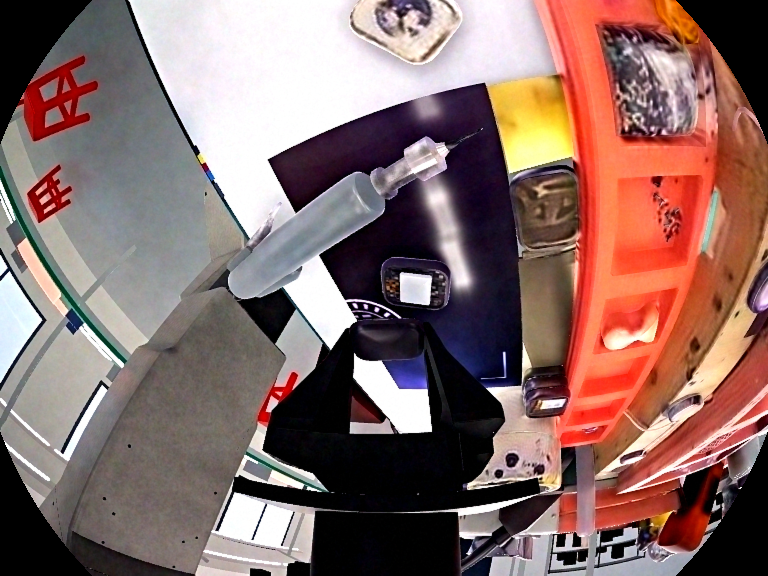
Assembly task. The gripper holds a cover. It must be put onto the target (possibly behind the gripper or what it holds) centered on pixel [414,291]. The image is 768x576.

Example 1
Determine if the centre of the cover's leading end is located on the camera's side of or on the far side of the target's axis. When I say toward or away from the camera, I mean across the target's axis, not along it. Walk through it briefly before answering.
Leading end at [387, 339], target at [414, 291]
Gap along the axis ≈ 35.4 mm
Pushed straight on, it lands at [400, 297]
Its miss has a component of 10.1 px away from the camera
Scale that way ≈ 1.1 px/mm
Offset = 10.1 / 1.1 = 9.2 mm
Answer: Far side
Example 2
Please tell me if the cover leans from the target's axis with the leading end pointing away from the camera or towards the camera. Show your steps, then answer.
If it were straight, the cover would be seen about 54° from end-on
It's seen about 51° from end-on
Its rear end leans 54 - 51 = 3° towards the camera, so its leading end points away from the camera
Answer: Away
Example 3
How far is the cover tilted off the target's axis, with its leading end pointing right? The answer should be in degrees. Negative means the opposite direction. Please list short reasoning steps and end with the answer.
Leading end at [387, 339]
10 mm back along its center line: [387, 353]
If it were straight, that would be at [383, 353]
The difference has a component of 3.9 px right
At about 1.79 px/mm, that's 3.9 / 1.79 = 2.2 mm
Its rear end leans asin(2.2 / 10) = 13° that way, so its leading end points left
Answer: -13
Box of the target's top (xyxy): [399, 274, 431, 306]
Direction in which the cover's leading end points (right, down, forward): [0.01, -0.65, 0.76]
